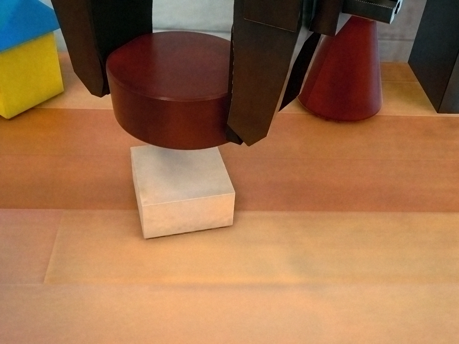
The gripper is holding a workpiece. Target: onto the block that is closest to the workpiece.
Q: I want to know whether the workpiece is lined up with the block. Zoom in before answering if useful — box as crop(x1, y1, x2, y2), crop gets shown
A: crop(30, 40, 310, 320)
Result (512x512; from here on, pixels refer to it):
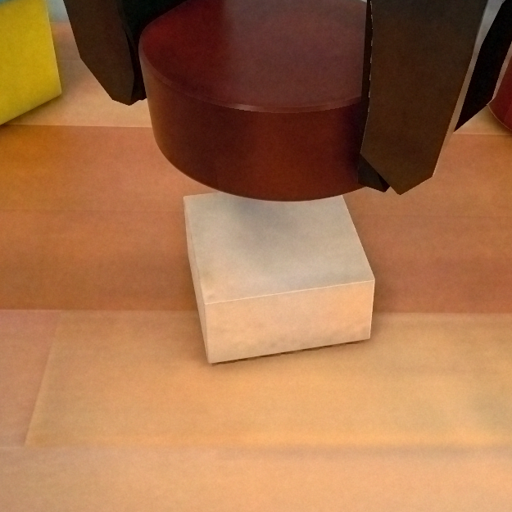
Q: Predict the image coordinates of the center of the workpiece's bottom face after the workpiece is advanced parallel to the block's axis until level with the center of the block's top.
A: x=283, y=252
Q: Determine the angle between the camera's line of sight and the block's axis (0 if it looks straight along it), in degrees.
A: 49.4 degrees
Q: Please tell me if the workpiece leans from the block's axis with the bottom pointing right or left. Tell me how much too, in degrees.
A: left, 0.7 degrees
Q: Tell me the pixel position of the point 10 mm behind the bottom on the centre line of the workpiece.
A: x=284, y=73
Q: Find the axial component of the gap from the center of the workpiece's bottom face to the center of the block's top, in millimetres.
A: 26 mm
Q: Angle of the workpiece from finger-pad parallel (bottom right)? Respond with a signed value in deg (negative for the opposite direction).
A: 0.0
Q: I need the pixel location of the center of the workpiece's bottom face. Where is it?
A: x=283, y=130
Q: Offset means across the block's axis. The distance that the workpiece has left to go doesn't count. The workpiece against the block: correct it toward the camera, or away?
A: away
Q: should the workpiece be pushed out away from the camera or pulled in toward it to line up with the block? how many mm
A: pushed out away from the camera, 4 mm
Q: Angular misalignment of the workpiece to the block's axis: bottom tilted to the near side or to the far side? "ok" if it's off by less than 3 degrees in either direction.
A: ok
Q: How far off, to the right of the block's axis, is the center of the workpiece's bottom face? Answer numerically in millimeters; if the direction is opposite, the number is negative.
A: 1
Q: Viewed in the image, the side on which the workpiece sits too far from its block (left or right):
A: Right
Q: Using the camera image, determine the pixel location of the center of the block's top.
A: x=275, y=235
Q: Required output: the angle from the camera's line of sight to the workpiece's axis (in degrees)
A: 58.0 degrees
